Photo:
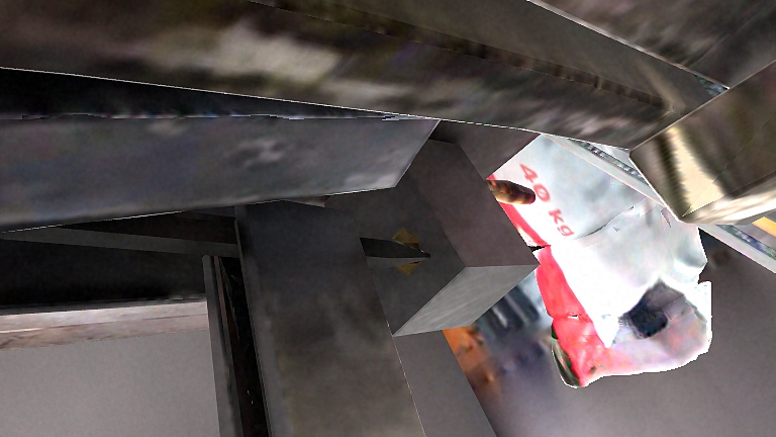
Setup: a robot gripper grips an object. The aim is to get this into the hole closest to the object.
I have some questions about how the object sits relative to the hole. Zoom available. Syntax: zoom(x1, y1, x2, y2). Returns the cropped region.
zoom(360, 160, 530, 330)
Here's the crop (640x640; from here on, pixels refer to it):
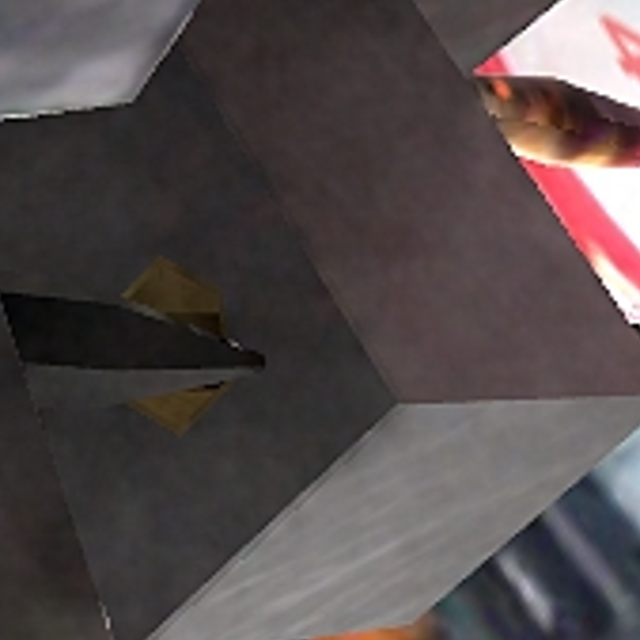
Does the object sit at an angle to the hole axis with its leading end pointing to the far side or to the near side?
Near side
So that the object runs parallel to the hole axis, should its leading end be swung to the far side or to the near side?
Far side
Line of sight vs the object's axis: 50°
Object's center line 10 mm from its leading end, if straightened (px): (155, 365)
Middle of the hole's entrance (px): (169, 345)
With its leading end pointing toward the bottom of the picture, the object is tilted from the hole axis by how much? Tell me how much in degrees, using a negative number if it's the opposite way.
5
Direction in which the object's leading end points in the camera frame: [0.80, 0.11, 0.59]
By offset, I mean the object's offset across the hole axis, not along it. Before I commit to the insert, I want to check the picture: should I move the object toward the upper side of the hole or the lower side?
Move it toward the upper side in the picture.
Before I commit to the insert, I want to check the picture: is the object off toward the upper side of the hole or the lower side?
It's off toward the lower side in the picture.
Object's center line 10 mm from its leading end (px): (134, 350)
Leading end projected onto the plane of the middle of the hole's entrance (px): (278, 363)
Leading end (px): (263, 363)
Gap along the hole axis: 1.5 mm
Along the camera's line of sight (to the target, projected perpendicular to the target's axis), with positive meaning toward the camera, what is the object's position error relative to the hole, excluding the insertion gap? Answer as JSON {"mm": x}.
{"mm": 9.1}
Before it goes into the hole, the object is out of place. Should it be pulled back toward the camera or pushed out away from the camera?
Pushed out
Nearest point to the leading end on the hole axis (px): (153, 345)
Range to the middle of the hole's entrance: 16.5 cm
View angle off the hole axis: 42°
